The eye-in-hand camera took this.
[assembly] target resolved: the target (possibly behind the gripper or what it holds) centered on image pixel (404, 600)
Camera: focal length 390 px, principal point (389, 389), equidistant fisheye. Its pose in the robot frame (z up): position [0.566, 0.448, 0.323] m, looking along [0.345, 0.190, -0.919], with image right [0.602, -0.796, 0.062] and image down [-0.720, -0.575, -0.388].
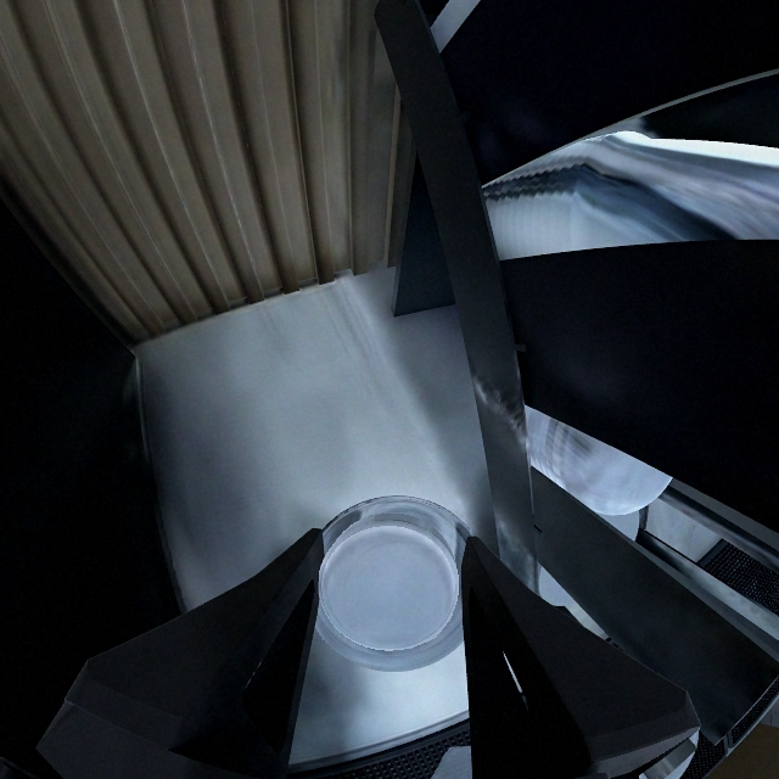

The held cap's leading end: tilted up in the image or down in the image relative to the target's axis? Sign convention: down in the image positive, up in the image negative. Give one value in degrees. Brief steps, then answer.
Leading end at (391, 575)
20 mm back along its center line: (392, 589)
If it were straight, that would be at (396, 580)
The difference has a component of 9.0 px down in the image
At about 3.49 px/mm, that's 9.0 / 3.49 = 2.6 mm
Its back end leans asin(2.6 / 20) = 7° that way, so its leading end points up in the image
So: -7
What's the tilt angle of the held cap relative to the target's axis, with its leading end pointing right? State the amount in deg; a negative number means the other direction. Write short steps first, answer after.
Leading end at (391, 575)
20 mm back along its center line: (392, 589)
If it were straight, that would be at (396, 580)
The difference has a component of 4.2 px left
At about 3.65 px/mm, that's 4.2 / 3.65 = 1.2 mm
Its back end leans asin(1.2 / 20) = 3° that way, so its leading end points right
So: 3
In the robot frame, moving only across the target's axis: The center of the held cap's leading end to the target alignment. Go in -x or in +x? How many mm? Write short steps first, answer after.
Move right ≈ 5.2 mm, along [0.60, -0.80, 0.00]
Move down in the image ≈ 10.2 mm, along [-0.80, -0.60, 0.00]
x: 5.2 × 0.6 + 10.2 × -0.8 = -5.0 mm
So: -x, 5.0 mm
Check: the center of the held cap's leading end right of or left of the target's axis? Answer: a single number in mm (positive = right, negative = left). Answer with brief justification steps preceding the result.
Leading end at (391, 575), target at (404, 600)
Gap along the axis ≈ 10.4 mm
Pushed straight on, it lands at (389, 572)
Its miss has a component of 15.0 px left
Scale that way ≈ 2.86 px/mm
Offset = 15.0 / 2.86 = 5.2 mm
So: -5.2
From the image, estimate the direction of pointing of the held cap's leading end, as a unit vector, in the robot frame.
[0.14, 0.03, -0.99]
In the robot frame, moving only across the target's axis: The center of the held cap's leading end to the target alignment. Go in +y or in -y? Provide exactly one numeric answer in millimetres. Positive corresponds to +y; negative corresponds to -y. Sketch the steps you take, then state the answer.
Move right ≈ 5.2 mm, along [0.60, -0.80, 0.00]
Move down in the image ≈ 10.2 mm, along [-0.80, -0.60, 0.00]
y: 5.2 × -0.8 + 10.2 × -0.6 = -10.3 mm
So: -10.3
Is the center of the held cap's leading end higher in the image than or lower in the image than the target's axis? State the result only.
higher
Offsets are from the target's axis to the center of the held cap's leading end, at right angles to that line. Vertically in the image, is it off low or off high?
High
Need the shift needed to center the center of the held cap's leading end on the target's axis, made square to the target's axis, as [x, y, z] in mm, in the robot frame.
[-5.0, -10.3, 0.0]
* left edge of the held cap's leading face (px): (325, 573)
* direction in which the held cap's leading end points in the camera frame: [0.00, 0.27, 0.96]
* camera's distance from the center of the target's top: 14.3 cm
